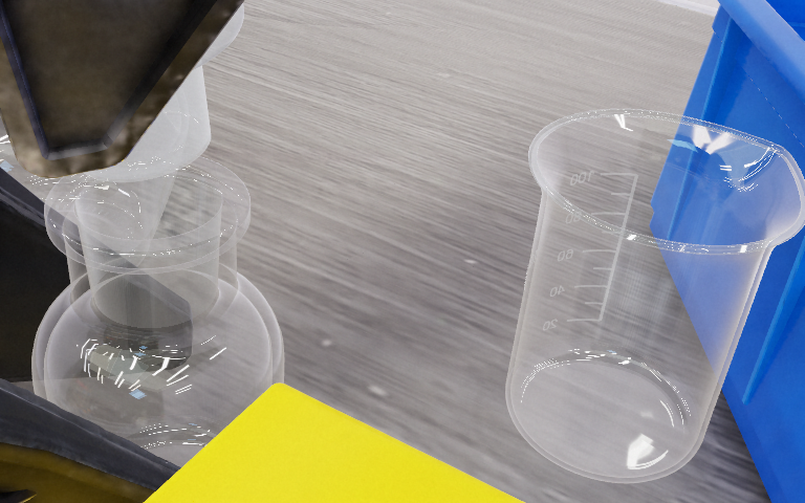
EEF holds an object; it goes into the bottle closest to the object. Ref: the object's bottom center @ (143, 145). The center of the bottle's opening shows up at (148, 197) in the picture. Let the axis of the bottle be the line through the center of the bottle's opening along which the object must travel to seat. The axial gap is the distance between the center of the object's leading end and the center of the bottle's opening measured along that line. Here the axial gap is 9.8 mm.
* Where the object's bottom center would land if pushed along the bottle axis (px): (148, 198)

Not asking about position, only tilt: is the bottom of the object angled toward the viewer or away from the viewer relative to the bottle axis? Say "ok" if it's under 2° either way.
ok
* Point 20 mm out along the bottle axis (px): (139, 85)
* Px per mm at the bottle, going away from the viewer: 3.2

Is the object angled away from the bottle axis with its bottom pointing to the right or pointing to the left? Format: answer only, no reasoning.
Right

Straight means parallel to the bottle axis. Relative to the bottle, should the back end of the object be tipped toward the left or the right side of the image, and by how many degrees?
Toward the right side, 9 degrees
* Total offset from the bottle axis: 0.2 mm
